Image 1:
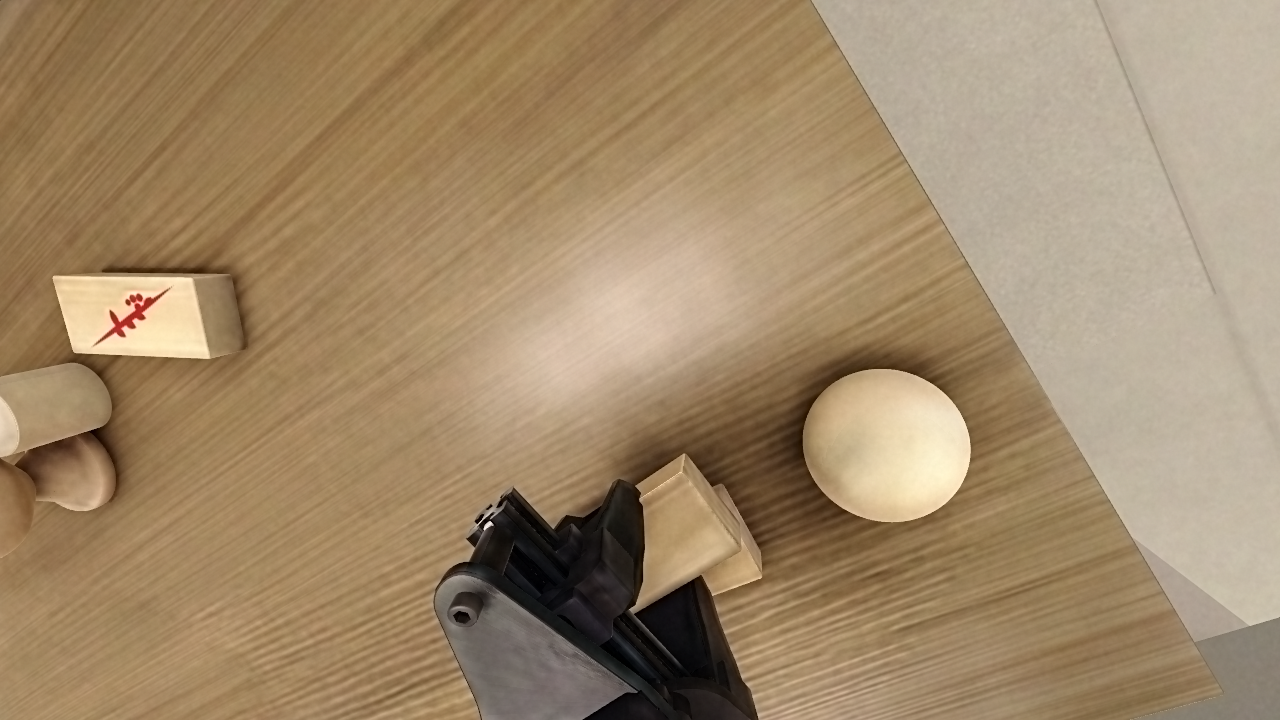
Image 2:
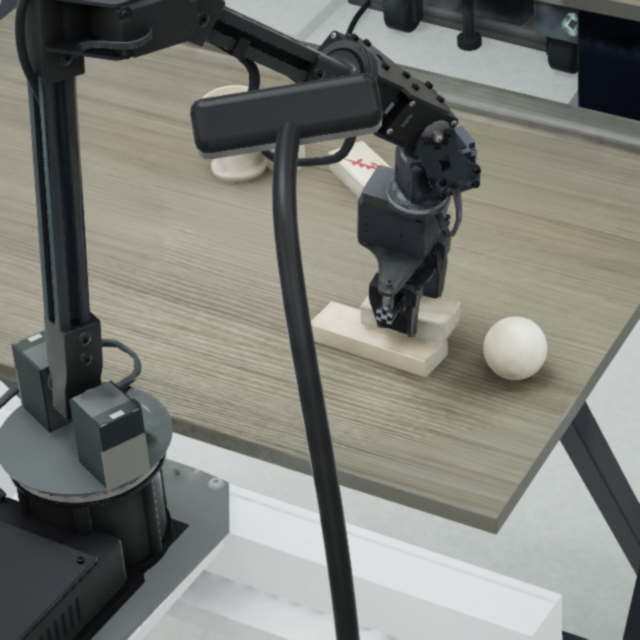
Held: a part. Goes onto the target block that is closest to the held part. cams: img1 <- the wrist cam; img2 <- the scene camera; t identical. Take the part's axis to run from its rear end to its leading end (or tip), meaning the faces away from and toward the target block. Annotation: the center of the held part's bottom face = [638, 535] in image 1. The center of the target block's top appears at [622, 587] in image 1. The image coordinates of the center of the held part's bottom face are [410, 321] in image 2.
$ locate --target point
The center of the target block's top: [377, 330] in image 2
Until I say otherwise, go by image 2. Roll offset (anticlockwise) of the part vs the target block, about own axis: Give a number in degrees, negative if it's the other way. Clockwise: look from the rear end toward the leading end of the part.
+8
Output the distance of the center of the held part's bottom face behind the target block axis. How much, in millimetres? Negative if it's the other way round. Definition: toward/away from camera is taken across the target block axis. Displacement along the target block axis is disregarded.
+5
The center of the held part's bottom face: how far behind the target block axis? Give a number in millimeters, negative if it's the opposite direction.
+5
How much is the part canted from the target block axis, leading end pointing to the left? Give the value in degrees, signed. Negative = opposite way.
+2
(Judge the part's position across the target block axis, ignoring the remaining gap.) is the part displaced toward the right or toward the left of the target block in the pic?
toward the right
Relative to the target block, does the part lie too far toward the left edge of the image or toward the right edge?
It lies too far toward the right edge.
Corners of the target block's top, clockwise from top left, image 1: [496, 594], [721, 501], [765, 578], [539, 659]
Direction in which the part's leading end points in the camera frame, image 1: [0.15, -0.21, 0.97]
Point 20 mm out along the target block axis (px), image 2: [375, 306]
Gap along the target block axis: 2 mm
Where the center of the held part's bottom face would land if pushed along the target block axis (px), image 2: [410, 324]
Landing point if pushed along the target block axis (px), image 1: [640, 532]
